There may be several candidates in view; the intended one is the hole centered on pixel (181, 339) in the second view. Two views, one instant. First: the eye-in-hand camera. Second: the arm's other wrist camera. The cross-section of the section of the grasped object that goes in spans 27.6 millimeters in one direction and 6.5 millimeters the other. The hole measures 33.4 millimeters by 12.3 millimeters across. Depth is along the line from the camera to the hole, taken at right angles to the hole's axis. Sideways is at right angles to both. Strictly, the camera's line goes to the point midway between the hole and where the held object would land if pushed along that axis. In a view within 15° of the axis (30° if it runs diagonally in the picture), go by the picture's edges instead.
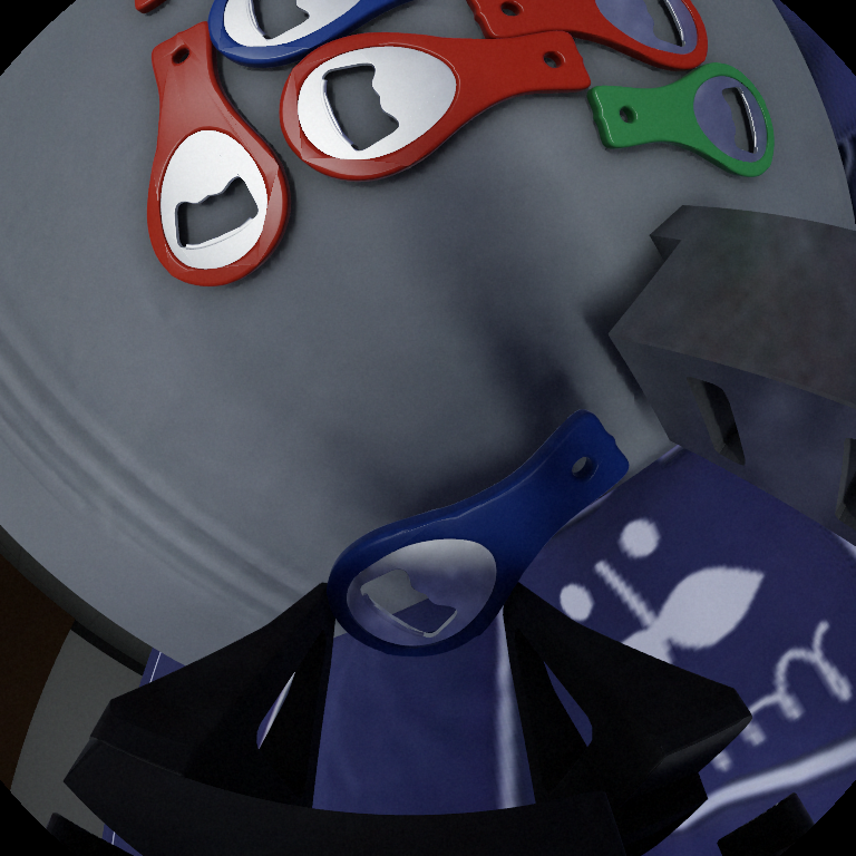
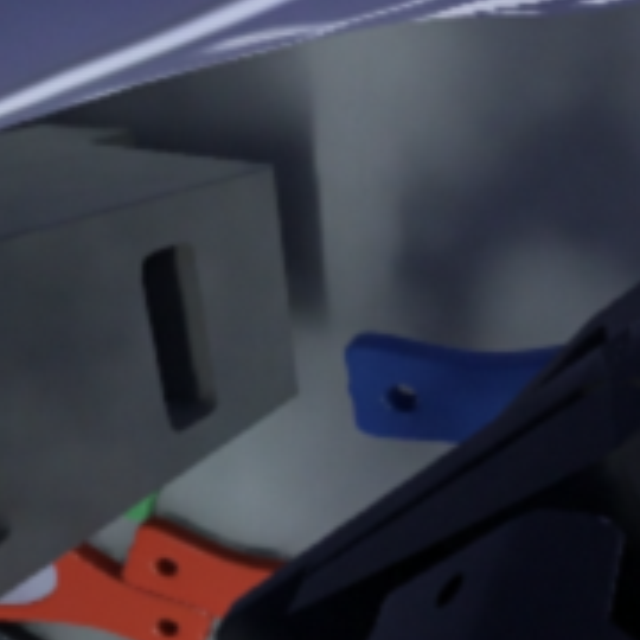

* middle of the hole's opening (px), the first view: (720, 424)
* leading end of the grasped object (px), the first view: (610, 435)
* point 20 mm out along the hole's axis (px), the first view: (677, 485)
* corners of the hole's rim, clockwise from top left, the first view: (684, 374), (724, 387), (747, 468), (715, 452)
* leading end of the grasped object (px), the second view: (351, 382)
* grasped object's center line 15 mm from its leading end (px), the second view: (425, 393)
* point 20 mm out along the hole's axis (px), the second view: (281, 356)
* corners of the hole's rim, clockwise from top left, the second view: (137, 257), (192, 238), (219, 408), (171, 438)
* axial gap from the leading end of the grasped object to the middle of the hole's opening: 21.4 mm
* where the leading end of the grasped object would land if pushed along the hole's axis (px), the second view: (255, 365)
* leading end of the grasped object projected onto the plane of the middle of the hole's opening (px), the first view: (657, 375)
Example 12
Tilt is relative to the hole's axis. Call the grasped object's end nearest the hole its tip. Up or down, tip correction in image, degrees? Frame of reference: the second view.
Up 2°
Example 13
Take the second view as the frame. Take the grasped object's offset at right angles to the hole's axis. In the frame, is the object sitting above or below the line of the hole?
Below
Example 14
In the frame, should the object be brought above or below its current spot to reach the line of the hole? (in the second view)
Above
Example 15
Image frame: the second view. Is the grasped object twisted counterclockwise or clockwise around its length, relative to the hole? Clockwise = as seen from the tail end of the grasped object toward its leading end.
counterclockwise
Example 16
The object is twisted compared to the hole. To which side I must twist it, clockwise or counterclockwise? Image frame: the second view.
Clockwise
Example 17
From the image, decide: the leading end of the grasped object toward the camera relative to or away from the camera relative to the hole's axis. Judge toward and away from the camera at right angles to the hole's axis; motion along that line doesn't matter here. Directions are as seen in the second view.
away
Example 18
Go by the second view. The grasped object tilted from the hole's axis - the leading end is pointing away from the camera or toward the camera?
toward
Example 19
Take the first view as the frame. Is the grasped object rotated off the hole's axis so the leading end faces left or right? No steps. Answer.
right
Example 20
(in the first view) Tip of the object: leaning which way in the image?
Right
